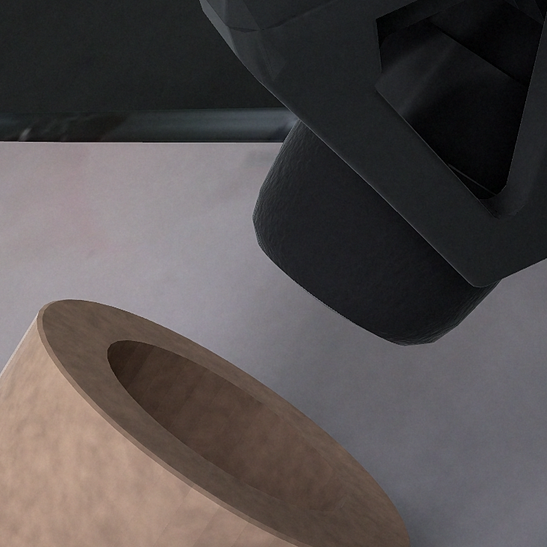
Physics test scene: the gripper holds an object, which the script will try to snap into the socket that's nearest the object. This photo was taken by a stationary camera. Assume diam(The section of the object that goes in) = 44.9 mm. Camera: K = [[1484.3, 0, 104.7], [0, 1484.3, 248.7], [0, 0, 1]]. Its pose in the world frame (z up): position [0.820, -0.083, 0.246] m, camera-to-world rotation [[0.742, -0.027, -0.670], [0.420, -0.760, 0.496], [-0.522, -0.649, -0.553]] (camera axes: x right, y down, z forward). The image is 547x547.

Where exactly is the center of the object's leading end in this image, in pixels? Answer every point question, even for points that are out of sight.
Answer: (327, 298)
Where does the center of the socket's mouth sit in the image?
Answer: (226, 421)
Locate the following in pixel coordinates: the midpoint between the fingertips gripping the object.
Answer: (442, 188)
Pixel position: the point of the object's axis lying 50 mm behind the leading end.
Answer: (494, 65)
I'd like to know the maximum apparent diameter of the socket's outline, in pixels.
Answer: 282 px
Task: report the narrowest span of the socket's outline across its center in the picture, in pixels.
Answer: 78 px
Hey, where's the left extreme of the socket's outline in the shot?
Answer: (111, 343)
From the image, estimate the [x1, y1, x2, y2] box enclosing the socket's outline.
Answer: [107, 340, 345, 511]
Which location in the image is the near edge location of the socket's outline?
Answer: (202, 456)
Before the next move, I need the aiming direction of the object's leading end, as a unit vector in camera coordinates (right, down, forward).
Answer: [-0.54, 0.81, 0.23]
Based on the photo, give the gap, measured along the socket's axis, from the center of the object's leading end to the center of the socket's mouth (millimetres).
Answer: 29 mm
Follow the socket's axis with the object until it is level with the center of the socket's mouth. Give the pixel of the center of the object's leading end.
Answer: (241, 426)
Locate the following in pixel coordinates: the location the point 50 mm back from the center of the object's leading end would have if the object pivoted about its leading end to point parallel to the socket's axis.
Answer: (486, 60)
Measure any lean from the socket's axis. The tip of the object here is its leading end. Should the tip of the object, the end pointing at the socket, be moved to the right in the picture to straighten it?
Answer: Yes
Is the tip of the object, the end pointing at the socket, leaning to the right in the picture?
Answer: No
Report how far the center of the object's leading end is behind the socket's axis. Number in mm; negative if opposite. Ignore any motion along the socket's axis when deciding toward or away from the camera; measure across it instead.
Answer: 3
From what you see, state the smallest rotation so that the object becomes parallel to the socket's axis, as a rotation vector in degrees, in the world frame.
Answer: [1, -1, 1]
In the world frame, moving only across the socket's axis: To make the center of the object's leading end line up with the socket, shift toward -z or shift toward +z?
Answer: +z
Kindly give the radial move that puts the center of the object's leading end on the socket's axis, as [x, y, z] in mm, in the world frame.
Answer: [-0.4, -1.7, 3.8]
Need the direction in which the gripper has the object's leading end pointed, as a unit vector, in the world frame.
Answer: [-0.58, -0.73, -0.37]
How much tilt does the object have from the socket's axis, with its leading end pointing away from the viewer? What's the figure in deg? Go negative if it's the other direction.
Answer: 0
